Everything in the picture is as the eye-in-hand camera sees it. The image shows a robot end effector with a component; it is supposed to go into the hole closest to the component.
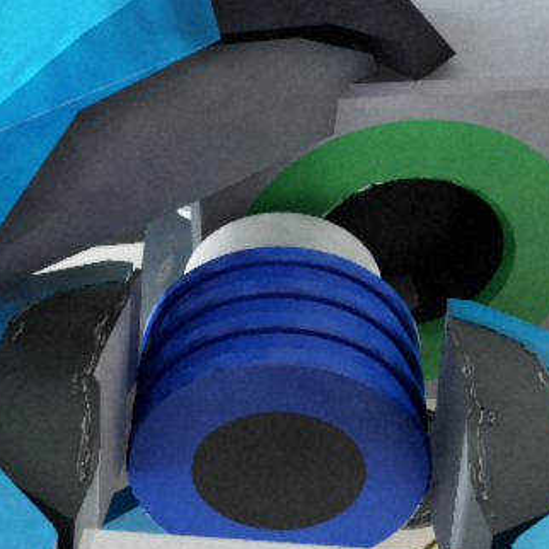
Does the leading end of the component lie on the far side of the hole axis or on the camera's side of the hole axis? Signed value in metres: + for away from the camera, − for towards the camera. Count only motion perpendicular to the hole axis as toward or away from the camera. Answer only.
-0.0037
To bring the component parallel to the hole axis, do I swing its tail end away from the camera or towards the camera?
Away
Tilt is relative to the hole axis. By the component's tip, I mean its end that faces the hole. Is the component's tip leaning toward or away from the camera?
It's leaning away from the camera.
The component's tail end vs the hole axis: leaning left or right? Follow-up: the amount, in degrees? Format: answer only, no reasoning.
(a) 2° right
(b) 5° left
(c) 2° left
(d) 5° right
b
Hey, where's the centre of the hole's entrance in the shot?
[405, 262]
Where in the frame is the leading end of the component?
[282, 287]
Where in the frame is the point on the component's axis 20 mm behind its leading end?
[280, 375]
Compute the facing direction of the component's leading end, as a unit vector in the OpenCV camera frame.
[0.02, -0.59, 0.81]
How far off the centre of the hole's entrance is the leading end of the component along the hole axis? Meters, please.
0.0046 m
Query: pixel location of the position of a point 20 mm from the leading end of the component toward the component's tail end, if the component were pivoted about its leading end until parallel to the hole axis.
[294, 379]
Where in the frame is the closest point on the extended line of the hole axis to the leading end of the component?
[410, 280]
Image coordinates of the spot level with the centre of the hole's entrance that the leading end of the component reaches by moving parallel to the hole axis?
[279, 268]
